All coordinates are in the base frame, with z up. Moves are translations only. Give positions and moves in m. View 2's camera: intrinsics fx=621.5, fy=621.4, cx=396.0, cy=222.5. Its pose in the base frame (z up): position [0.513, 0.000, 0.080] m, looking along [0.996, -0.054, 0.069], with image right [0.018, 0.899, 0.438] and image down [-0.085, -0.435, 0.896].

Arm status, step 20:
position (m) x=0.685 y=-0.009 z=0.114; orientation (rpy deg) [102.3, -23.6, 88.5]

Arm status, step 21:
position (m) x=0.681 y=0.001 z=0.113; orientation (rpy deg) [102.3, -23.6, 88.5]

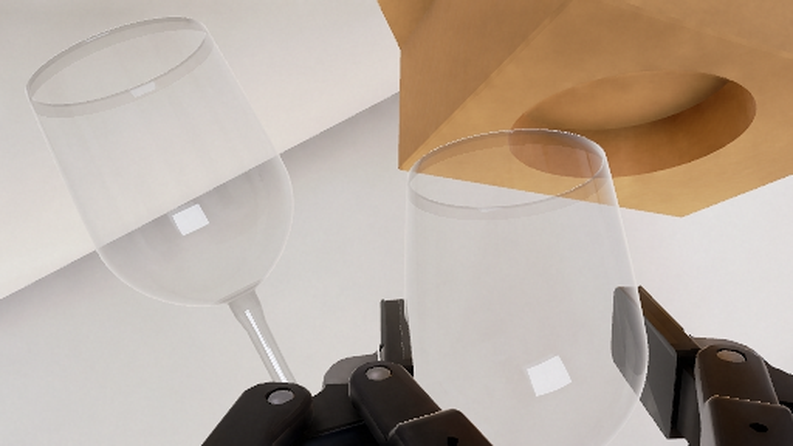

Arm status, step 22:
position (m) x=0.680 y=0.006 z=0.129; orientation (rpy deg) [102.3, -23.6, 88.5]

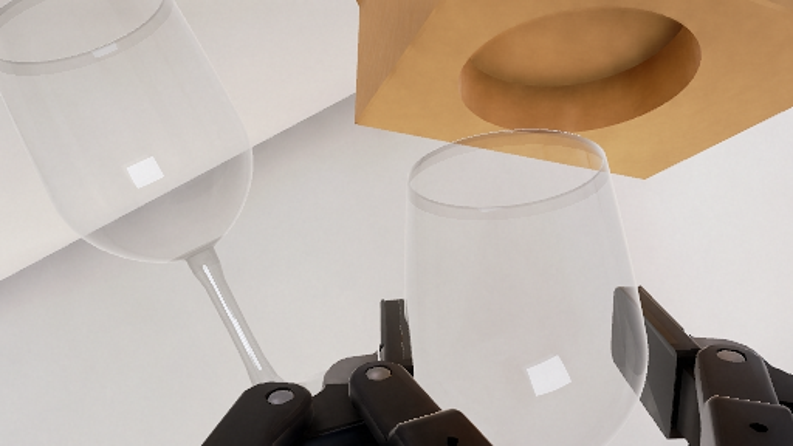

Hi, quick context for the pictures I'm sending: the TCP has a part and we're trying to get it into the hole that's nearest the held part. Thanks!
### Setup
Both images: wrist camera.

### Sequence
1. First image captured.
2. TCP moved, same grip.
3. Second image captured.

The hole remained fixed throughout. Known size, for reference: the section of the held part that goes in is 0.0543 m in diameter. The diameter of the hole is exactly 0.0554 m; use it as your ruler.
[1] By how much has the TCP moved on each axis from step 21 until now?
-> x=-0.001 y=0.005 z=0.016
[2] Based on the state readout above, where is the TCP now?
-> x=0.680 y=0.006 z=0.129
